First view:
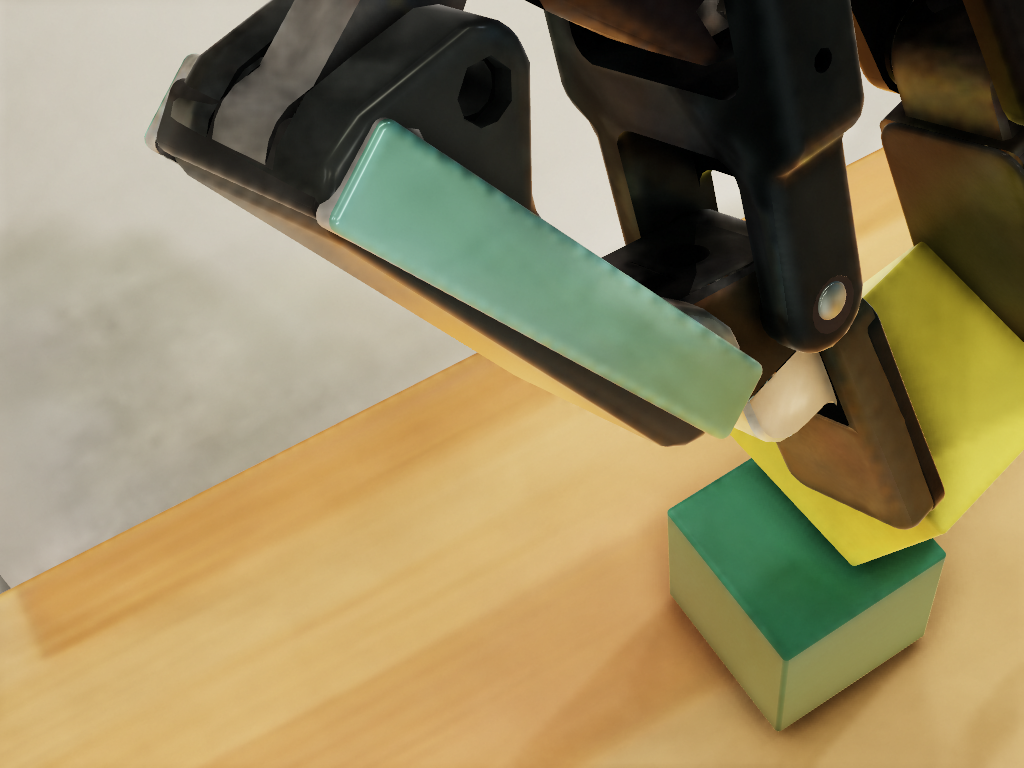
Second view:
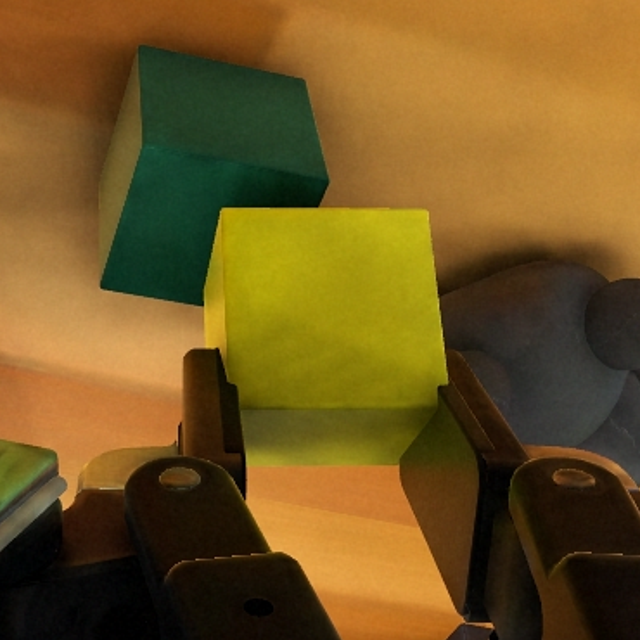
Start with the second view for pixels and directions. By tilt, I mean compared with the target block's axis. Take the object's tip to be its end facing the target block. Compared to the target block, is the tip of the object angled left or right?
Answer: Right.
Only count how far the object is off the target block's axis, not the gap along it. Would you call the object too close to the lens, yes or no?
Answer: Yes
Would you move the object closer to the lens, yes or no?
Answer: No
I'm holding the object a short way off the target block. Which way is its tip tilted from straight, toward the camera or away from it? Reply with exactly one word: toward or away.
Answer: toward
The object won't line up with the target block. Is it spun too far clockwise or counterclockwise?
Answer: It's spun 13° too far counterclockwise.
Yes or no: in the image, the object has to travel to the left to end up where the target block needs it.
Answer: Yes
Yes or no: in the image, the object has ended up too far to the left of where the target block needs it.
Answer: No
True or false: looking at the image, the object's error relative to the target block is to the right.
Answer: True
